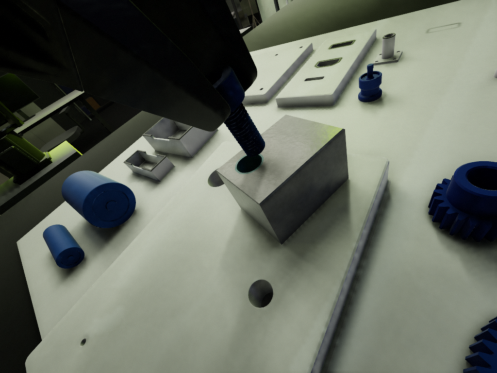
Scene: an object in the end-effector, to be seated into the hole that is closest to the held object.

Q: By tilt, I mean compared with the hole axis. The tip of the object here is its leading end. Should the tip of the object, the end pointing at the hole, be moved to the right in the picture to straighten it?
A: No
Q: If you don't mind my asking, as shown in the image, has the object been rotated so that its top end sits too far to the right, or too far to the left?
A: Its top end sits 7.2° too far to the left.
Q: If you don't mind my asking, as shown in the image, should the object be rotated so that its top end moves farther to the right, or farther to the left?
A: Its top end should move 7.2° farther to the right.
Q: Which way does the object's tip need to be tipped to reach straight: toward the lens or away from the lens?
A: Toward the lens, by 4.9°.
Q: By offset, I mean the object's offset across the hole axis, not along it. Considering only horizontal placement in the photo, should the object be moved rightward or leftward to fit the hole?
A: It should be moved leftward.
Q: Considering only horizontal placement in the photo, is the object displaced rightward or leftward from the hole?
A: It's displaced rightward.
